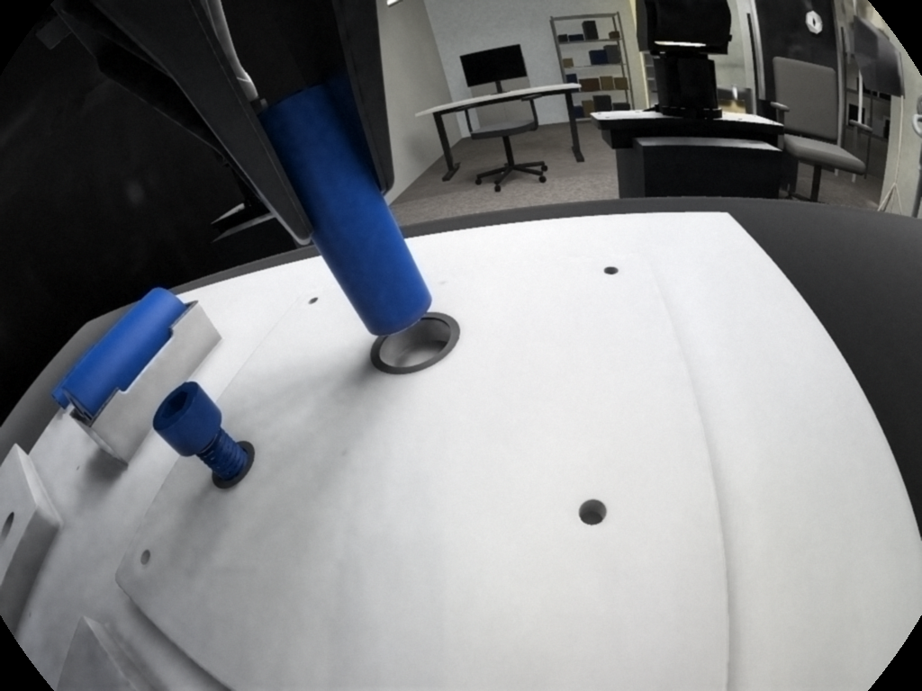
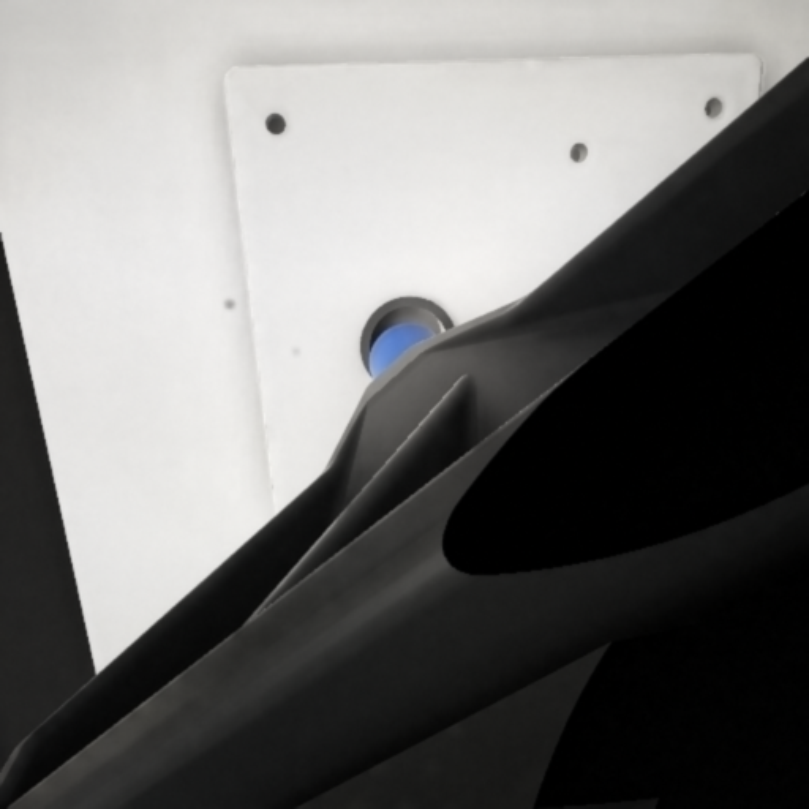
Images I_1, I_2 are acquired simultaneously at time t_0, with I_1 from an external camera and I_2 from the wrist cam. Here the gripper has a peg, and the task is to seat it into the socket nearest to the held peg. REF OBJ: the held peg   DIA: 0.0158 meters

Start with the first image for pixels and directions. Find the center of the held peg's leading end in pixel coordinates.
[399, 312]
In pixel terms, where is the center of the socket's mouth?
[414, 340]
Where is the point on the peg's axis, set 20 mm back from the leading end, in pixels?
[356, 234]
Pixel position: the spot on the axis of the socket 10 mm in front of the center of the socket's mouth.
[399, 304]
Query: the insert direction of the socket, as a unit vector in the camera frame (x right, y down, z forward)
[0.24, 0.75, 0.62]
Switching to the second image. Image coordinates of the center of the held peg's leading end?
[407, 360]
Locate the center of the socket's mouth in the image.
[409, 346]
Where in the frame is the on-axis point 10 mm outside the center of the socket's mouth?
[416, 354]
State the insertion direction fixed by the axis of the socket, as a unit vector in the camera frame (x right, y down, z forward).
[-0.13, -0.26, 0.96]
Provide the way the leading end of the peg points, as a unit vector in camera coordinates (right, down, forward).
[-0.17, -0.35, 0.92]
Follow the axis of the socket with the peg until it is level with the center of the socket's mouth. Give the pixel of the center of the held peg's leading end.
[402, 354]
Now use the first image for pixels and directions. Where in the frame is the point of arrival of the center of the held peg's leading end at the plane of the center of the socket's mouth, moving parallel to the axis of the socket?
[409, 336]
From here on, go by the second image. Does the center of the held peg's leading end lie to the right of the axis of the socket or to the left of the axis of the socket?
Left
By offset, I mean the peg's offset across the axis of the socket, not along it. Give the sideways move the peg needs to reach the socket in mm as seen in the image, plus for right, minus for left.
+1.4 mm
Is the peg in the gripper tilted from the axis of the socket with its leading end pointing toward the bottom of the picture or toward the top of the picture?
Up
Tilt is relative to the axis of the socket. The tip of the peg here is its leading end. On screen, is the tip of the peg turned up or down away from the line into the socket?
up
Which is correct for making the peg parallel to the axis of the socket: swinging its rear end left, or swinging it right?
Left
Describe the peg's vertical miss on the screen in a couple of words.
Too far down
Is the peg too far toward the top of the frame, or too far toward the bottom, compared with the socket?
Too far toward the bottom
